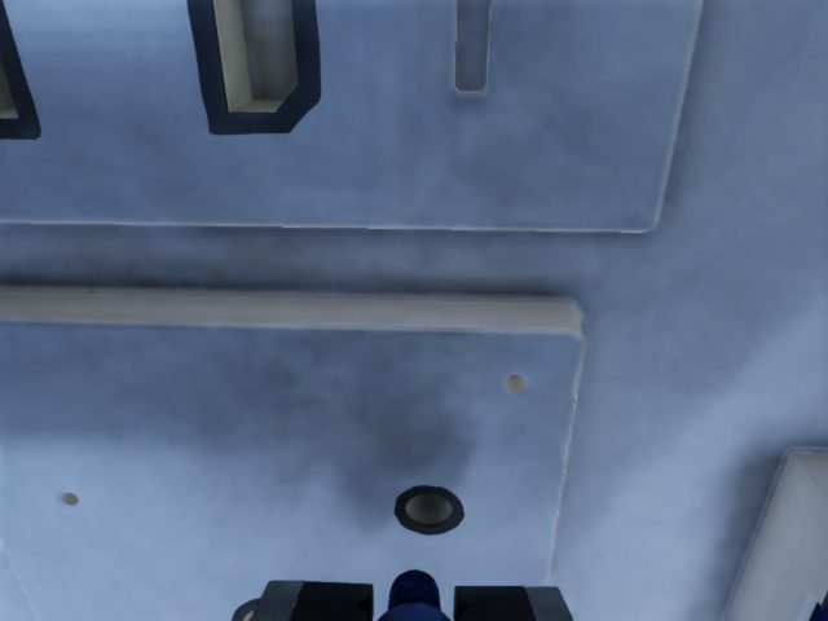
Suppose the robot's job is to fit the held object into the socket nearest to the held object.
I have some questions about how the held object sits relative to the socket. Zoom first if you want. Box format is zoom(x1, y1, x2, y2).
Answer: zoom(260, 401, 480, 621)
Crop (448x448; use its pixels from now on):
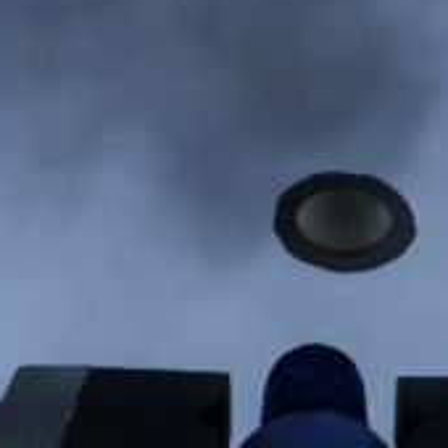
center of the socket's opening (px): (343, 224)
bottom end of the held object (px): (314, 392)
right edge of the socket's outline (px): (392, 226)
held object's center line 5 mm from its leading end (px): (313, 417)
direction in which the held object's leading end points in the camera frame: [0.03, 0.09, 1.00]
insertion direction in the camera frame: [0.05, -0.46, 0.88]
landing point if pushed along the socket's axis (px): (321, 256)
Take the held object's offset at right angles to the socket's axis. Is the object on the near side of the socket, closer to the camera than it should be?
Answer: No
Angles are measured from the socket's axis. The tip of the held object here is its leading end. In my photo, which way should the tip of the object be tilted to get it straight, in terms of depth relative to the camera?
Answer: Toward the camera
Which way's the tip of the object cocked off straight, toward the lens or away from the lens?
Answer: Away
